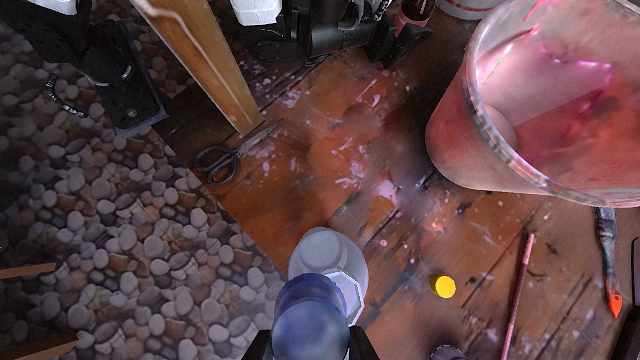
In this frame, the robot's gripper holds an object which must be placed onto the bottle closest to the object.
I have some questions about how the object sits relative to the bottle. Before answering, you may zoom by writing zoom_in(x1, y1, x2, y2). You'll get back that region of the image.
zoom_in(230, 170, 420, 360)
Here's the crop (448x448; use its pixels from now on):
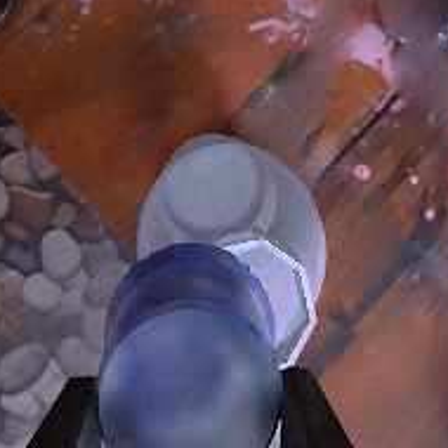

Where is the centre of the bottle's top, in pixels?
(251, 308)

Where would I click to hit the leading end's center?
(190, 327)

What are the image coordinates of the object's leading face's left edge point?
(106, 341)

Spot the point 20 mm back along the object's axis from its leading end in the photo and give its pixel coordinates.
(188, 401)

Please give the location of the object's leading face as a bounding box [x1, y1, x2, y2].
[106, 243, 273, 414]

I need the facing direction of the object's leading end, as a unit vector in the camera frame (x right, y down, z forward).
[-0.03, 0.04, 1.00]

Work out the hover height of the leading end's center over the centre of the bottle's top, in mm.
5 mm

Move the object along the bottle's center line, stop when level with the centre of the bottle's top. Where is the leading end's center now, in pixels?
(190, 318)

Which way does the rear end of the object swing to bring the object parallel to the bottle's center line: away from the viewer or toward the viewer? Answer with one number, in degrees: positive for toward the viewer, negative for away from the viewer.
9

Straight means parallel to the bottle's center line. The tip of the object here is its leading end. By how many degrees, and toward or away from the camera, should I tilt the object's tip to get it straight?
9 degrees, away from the camera.

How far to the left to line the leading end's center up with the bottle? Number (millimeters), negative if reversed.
-13

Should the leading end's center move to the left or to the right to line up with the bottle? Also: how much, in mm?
right, 13 mm
